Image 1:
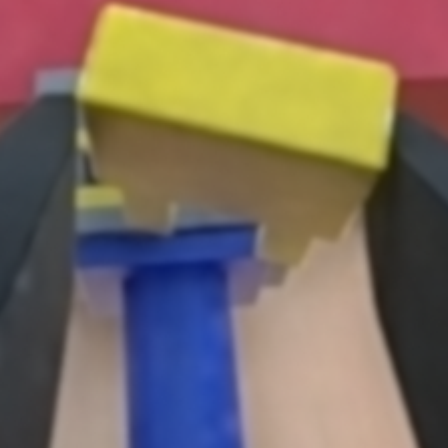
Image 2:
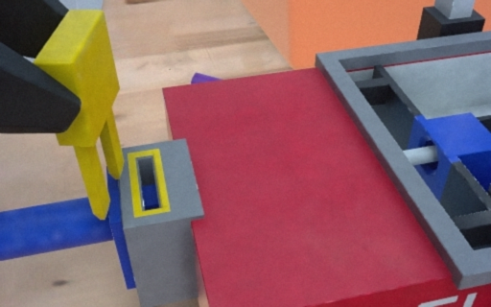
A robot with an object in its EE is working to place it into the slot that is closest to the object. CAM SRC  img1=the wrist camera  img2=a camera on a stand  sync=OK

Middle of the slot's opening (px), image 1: [168, 162]
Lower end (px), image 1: [214, 239]
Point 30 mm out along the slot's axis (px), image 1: [167, 86]
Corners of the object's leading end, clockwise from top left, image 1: [136, 211], [297, 251], [294, 268], [132, 227]
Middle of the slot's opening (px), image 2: [147, 180]
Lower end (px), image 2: [111, 194]
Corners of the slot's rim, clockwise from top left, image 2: [135, 157], [152, 154], [161, 207], [141, 210]
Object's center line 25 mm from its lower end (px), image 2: [96, 137]
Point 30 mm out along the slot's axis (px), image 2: [135, 111]
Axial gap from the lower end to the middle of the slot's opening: 0.0017 m
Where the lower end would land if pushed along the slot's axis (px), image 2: [112, 198]
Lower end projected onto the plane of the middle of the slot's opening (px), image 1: [213, 242]
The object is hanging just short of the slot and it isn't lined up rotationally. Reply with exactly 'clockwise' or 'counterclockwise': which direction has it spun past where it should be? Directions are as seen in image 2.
clockwise
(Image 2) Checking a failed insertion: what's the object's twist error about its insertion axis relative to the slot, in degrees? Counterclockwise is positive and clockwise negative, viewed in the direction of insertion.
-17°
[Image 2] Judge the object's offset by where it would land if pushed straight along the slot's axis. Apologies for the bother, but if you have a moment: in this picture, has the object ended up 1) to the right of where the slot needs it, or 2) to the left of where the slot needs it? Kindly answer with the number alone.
2
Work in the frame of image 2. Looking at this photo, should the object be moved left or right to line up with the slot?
It should be moved right.
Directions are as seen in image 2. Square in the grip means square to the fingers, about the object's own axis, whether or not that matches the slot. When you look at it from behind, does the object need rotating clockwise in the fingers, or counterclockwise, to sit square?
counterclockwise
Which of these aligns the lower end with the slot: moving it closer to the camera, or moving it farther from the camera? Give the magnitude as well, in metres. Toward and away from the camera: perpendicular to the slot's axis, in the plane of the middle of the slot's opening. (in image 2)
0.0052 m farther
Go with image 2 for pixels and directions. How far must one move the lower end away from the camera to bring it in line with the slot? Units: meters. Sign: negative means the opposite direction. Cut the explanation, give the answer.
0.0052
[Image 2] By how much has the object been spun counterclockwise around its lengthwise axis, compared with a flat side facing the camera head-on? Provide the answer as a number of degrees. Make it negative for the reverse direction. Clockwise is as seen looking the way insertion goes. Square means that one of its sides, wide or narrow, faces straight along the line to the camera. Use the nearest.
-24
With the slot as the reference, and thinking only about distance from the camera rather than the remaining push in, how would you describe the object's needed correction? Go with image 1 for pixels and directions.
Further from the camera
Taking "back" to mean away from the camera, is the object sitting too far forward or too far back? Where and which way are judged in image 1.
too far forward
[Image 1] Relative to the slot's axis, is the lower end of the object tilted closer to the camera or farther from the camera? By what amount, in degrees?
1° farther
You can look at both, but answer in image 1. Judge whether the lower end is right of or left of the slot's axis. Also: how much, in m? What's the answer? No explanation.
0.0075 m right
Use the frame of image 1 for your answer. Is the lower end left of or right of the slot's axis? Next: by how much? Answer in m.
0.0075 m right
